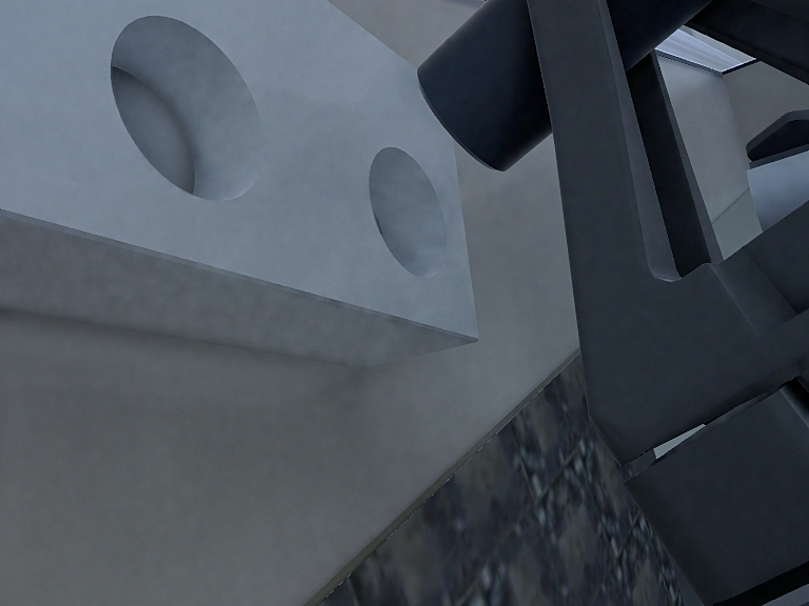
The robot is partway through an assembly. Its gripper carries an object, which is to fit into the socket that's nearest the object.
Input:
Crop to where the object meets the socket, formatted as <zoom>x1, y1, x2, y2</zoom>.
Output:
<zoom>170, 0, 620, 450</zoom>
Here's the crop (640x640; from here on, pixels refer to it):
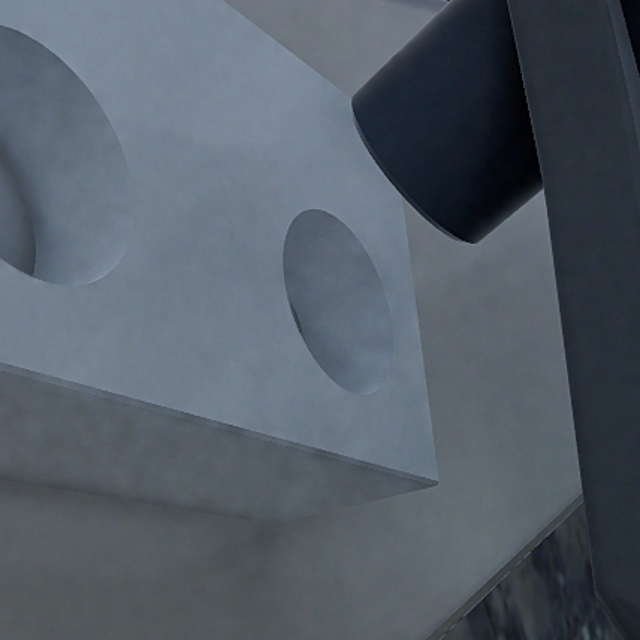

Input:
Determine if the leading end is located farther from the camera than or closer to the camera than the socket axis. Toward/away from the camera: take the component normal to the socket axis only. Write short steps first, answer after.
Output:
Leading end at [413, 171], socket at [341, 301]
Gap along the axis ≈ 13.3 mm
Pushed straight in, it lands at [326, 209]
Its miss has a component of 18.5 px farther from the camera
Scale that way ≈ 3.73 px/mm
Offset = 18.5 / 3.73 = 5.0 mm
Answer: Farther

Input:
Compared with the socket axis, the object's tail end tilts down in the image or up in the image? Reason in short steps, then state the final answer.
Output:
Leading end at [413, 171]
10 mm back along its center line: [475, 116]
If it were straight, that would be at [486, 141]
The difference has a component of 27.5 px up in the image
At about 8.57 px/mm, that's 27.5 / 8.57 = 3.2 mm
Its tail end leans asin(3.2 / 10) = 19° that way, so its leading end points down in the image
Answer: Up

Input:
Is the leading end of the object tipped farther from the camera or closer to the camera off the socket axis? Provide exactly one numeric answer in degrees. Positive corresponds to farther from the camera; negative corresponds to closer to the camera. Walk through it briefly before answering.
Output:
If it were straight, the object would be seen about 67° from end-on
It's seen about 75° from end-on
Its tail end leans 75 - 67 = 8° farther from the camera, so its leading end points closer to the camera
Answer: -8

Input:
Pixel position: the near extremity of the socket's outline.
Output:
[295, 323]

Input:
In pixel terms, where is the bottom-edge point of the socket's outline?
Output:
[376, 390]

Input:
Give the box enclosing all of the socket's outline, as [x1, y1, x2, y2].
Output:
[283, 209, 393, 394]

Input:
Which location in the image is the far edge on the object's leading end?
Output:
[440, 168]

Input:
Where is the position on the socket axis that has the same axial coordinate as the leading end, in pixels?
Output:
[432, 268]
